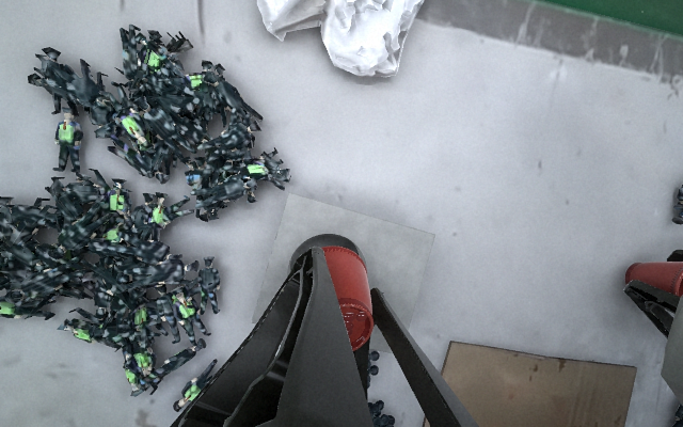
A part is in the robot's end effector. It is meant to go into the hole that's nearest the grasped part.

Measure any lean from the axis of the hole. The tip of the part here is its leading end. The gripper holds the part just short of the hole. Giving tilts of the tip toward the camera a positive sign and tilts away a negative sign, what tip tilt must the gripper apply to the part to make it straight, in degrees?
-19.0°
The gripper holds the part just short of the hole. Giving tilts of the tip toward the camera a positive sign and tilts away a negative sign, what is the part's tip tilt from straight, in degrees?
+19.0°
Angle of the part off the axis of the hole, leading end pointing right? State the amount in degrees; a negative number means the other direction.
-1.0
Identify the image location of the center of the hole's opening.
(328, 273)
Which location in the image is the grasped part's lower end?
(328, 280)
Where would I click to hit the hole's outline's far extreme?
(337, 311)
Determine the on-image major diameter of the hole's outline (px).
81 px
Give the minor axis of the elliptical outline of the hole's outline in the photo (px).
78 px
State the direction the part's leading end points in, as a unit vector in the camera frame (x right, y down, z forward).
[-0.21, -0.34, 0.92]
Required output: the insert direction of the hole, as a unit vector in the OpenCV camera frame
[-0.12, -0.03, 0.99]
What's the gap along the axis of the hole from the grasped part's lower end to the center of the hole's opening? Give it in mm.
10.5 mm
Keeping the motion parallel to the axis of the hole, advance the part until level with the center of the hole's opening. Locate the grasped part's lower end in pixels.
(327, 274)
